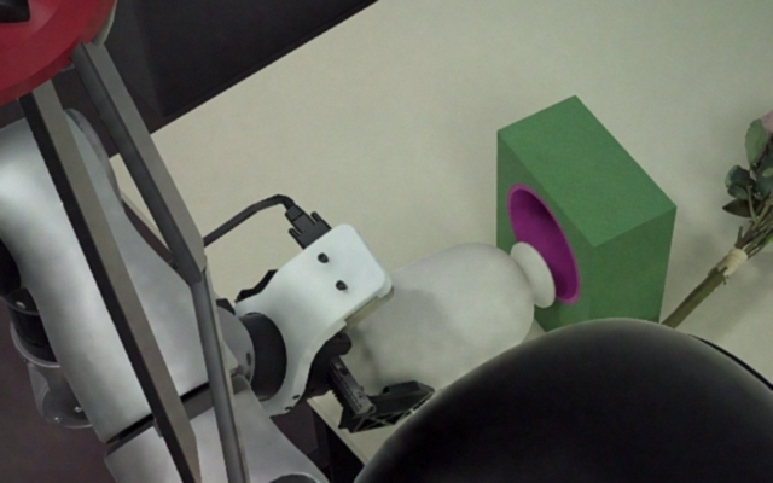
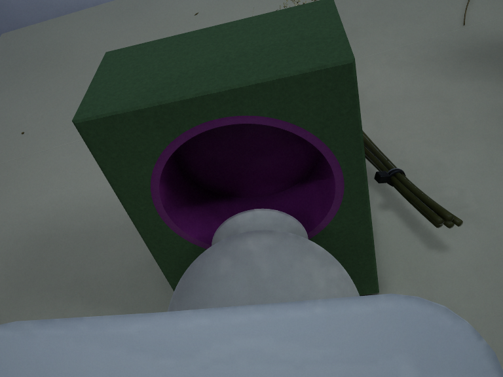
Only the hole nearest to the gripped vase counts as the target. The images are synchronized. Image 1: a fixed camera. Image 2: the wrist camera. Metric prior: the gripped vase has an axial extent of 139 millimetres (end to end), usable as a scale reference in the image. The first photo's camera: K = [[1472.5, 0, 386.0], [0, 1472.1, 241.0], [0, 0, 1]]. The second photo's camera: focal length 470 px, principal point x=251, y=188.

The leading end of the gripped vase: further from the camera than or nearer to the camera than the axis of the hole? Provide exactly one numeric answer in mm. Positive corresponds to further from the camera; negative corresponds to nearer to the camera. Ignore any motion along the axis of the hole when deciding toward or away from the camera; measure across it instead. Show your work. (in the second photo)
The second photo: leading end at x=260, y=245, hole at x=247, y=195
The first photo: leading end at x=534, y=274, hole at x=542, y=244
Let g be the gap along the axis, d the offset away from the second photo's camera, and s the offset to the right in the second photo
s ≈ 5.5 mm
In the second photo it looks 24.0 mm out along the axis: 0.68 g + 0.73 d - 0.01 s = 24.0
In the first photo it looks 13.4 mm out along the axis: 0.94 g + 0.33 d - 0.12 s = 13.4
Solving: g = 5.0 mm, d = 28.3 mm
Answer: 28.3
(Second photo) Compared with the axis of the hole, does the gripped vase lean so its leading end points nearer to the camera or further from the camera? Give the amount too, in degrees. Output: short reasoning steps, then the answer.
If it were straight, the gripped vase would be seen about 49° from end-on
It's seen about 43° from end-on
Its back end leans 49 - 43 = 6° nearer to the camera, so its leading end points further from the camera
Answer: 6° further
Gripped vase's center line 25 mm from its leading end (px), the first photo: x=502, y=289
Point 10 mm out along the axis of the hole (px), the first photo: x=529, y=251
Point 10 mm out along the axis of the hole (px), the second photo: x=247, y=211
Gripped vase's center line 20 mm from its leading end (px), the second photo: x=261, y=277
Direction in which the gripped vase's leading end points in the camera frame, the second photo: [-0.03, -0.59, 0.81]
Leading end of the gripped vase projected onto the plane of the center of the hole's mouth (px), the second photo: x=259, y=238
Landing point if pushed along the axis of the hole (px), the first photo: x=540, y=270
